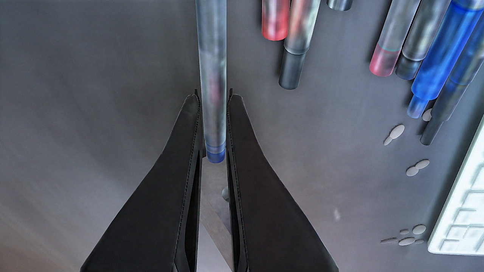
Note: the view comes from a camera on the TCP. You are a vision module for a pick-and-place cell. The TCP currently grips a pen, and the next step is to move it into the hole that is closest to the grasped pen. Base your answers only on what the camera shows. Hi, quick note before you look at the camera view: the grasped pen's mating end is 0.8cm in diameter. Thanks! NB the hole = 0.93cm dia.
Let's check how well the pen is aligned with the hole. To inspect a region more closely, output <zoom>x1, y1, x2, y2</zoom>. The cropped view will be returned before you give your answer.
<zoom>150, 70, 290, 210</zoom>
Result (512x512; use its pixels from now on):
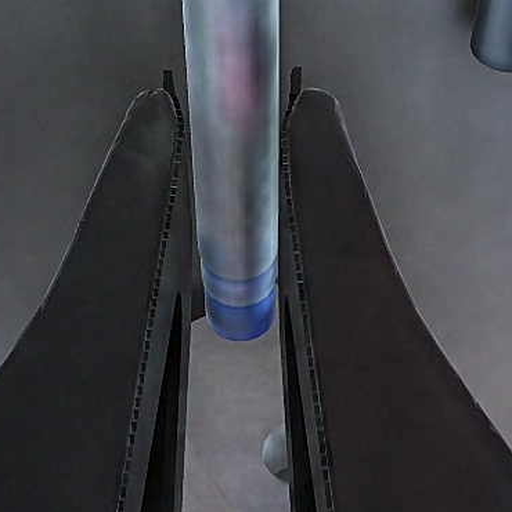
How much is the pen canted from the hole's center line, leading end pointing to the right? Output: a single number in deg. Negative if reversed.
0
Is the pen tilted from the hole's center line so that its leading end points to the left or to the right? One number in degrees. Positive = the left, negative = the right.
0
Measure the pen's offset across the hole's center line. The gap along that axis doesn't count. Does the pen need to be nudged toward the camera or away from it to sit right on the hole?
Toward it
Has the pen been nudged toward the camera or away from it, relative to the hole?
Away from it
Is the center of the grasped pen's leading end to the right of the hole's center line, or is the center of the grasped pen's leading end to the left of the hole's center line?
left
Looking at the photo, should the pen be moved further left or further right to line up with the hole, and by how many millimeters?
Further right, 7 mm
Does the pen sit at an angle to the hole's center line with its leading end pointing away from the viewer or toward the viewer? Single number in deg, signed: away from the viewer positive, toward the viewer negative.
0
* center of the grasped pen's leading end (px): (240, 316)
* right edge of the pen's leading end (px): (274, 316)
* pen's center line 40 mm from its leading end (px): (232, 51)
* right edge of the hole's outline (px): (340, 451)
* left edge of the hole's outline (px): (262, 452)
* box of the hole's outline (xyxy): [262, 420, 340, 485]
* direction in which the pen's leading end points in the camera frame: [-0.03, 0.64, 0.77]
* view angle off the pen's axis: 37°
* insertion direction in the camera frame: [-0.03, 0.64, 0.76]
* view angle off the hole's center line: 32°
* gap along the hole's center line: 22 mm
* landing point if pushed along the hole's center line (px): (243, 424)
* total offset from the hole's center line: 8 mm
